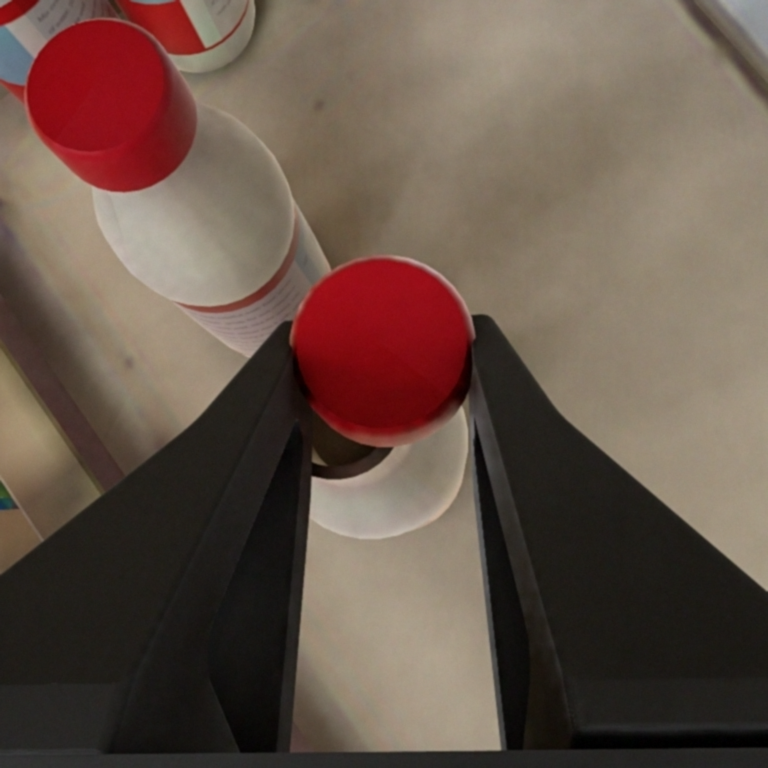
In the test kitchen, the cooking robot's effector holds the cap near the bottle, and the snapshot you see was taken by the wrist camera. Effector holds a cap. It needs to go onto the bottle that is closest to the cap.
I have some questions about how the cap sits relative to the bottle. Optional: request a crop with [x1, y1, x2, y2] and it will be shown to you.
[210, 200, 660, 650]
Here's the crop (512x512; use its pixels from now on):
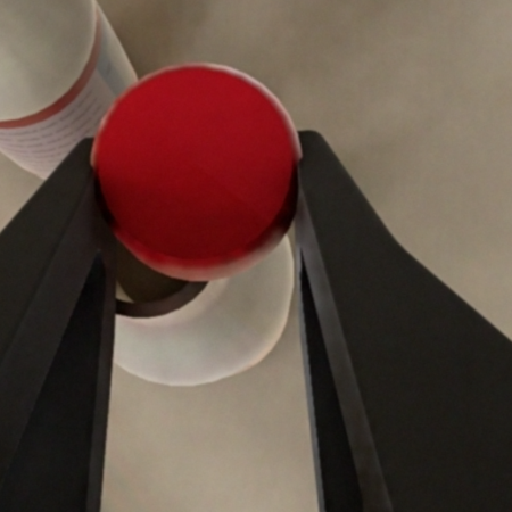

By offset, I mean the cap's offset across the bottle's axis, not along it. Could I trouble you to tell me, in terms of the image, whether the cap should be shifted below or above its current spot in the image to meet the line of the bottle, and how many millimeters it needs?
Below, 6.5 mm

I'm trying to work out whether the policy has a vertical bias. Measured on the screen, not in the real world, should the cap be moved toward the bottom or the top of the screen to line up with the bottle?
Bottom

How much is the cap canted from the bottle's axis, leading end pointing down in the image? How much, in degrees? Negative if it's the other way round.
-0.4

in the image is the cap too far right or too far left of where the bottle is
too far right

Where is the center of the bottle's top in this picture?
x=142, y=237

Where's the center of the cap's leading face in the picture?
x=202, y=183

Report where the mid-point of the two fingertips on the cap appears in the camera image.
x=202, y=169

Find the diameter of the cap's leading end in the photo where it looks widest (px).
197

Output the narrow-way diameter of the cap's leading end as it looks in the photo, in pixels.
192

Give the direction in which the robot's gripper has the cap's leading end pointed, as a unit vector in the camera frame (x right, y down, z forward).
[0.06, 0.14, 0.99]

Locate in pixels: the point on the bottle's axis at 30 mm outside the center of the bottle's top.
x=103, y=202

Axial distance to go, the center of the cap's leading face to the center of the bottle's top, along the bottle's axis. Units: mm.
Can't tell exactly from nearly end-on: roughly 1 to 16 mm. A side view would settle it.

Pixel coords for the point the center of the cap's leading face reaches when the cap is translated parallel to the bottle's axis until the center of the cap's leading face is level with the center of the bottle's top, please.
x=203, y=187
